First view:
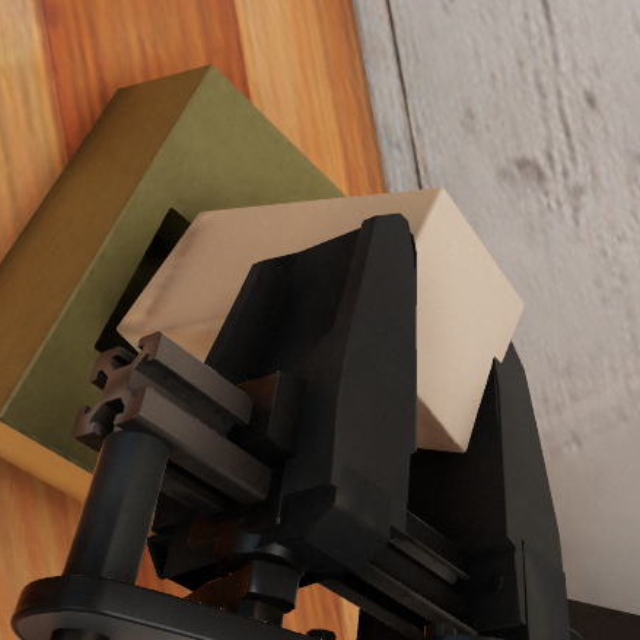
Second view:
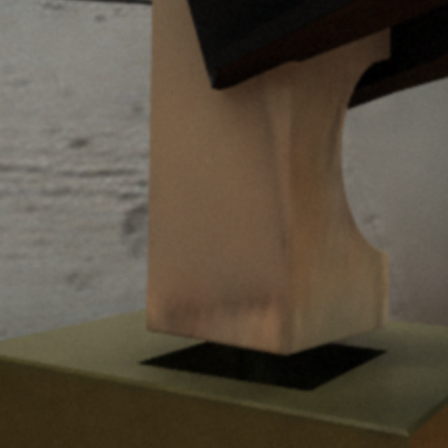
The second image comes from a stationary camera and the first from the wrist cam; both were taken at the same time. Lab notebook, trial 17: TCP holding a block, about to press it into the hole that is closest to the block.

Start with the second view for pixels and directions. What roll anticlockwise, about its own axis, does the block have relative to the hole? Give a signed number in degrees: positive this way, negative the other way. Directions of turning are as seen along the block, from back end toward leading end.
-9

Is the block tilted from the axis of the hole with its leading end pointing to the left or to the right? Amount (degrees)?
0°

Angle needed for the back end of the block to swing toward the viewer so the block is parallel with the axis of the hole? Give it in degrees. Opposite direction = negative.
0
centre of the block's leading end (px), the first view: x=203, y=316
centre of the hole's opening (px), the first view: x=189, y=315
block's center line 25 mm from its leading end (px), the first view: x=288, y=315
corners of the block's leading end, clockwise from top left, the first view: x=199, y=211, x=281, y=306, x=208, y=424, x=111, y=327
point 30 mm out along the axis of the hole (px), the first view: x=289, y=316
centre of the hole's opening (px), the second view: x=268, y=356
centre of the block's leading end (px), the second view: x=269, y=329
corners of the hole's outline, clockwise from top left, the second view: x=135, y=363, x=239, y=331, x=388, y=350, x=307, y=392
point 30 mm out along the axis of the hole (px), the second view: x=271, y=181
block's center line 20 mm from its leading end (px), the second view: x=270, y=212
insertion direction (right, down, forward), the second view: [-0.02, 1.00, 0.00]
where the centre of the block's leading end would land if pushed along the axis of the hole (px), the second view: x=268, y=356
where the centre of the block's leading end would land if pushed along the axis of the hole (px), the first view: x=189, y=315
